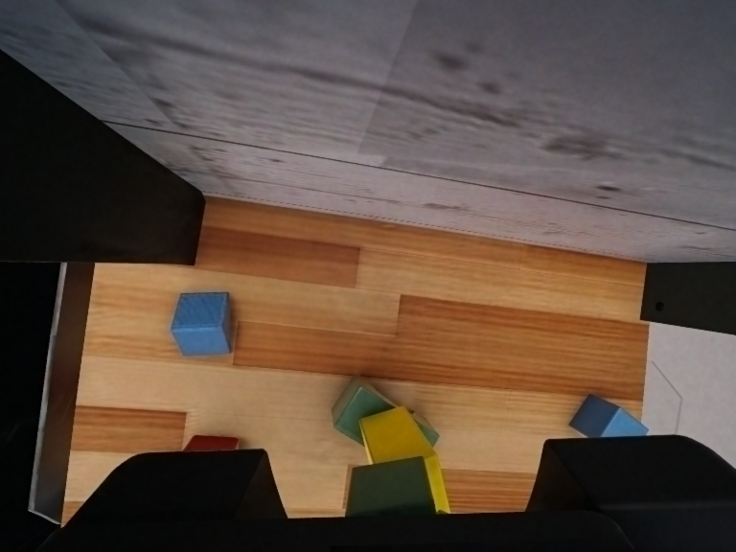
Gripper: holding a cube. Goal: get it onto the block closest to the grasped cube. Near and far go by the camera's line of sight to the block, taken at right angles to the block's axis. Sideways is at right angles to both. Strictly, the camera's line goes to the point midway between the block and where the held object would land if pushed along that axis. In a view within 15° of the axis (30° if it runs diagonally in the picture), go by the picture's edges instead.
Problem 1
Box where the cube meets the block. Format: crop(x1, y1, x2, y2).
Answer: crop(260, 352, 460, 552)
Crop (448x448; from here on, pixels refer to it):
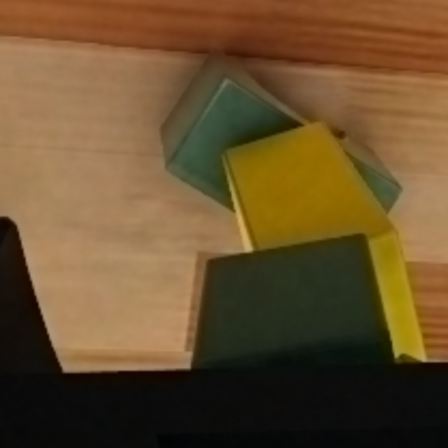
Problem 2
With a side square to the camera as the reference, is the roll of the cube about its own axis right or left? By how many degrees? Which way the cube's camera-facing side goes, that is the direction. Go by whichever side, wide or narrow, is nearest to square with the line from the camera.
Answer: 6.9 deg left
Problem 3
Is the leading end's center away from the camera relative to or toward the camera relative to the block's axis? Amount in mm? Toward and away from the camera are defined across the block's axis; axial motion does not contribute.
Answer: 14 mm toward
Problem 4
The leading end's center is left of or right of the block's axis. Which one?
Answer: Left
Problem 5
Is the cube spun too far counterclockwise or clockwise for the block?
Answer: Clockwise
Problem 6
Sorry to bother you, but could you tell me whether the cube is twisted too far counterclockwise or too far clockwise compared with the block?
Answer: Clockwise
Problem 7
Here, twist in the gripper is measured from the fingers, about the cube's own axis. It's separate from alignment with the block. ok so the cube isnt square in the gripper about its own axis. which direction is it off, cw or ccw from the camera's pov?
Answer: ccw
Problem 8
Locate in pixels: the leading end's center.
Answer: (299, 322)
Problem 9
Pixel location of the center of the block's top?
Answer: (346, 319)
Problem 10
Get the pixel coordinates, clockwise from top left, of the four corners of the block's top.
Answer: (260, 274), (398, 229), (429, 363), (294, 411)
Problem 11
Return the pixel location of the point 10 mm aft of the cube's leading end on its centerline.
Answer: (302, 359)
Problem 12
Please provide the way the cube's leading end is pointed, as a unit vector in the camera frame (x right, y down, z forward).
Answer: [0.03, -0.02, 1.00]
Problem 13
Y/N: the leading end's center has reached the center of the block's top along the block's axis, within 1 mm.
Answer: No
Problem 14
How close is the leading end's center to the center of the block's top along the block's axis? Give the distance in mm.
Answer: 14 mm
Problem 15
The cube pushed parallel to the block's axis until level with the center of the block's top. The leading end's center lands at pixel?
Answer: (283, 277)
